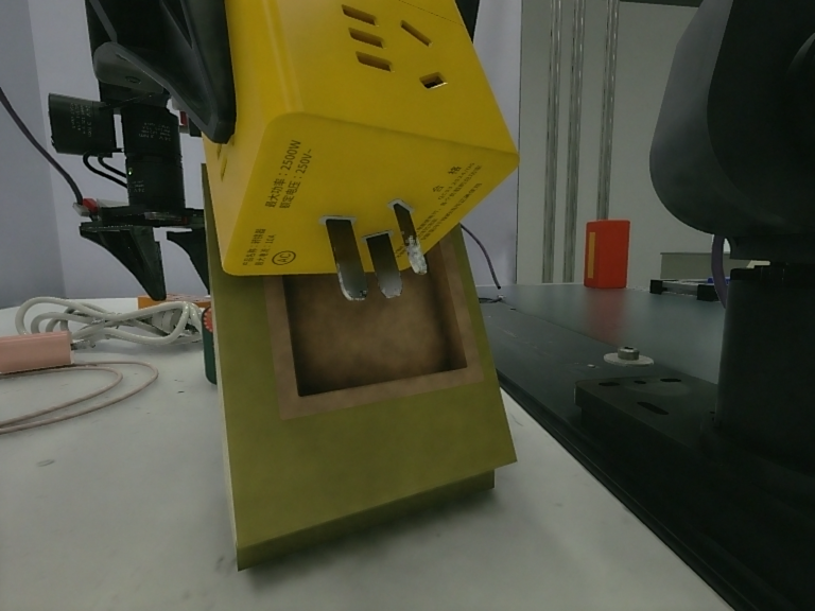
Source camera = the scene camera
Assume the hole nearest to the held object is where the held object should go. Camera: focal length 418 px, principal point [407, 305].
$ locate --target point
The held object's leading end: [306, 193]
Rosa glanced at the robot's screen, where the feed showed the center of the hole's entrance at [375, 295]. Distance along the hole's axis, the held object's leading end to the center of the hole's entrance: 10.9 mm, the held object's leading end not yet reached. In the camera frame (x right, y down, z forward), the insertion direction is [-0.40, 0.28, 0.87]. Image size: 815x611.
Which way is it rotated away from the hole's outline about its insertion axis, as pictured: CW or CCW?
CCW

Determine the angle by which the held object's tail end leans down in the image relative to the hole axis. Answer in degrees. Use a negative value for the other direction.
-7

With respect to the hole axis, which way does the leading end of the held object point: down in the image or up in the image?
down

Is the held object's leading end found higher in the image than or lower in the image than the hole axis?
higher

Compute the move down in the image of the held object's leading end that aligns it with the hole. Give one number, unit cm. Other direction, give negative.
2.78

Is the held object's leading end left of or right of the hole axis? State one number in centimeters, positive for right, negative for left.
-2.84

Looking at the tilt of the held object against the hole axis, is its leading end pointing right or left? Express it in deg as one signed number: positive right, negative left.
-6

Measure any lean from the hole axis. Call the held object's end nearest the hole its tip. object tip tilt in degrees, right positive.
-6

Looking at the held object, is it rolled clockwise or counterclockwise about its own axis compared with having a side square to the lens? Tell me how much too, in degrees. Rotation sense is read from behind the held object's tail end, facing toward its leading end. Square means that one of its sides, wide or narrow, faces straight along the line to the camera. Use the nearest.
counterclockwise, 32°
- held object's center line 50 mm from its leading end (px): [371, 66]
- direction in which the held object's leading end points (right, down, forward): [-0.49, 0.38, 0.78]
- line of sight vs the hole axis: 27°
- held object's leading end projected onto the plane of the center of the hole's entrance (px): [300, 209]
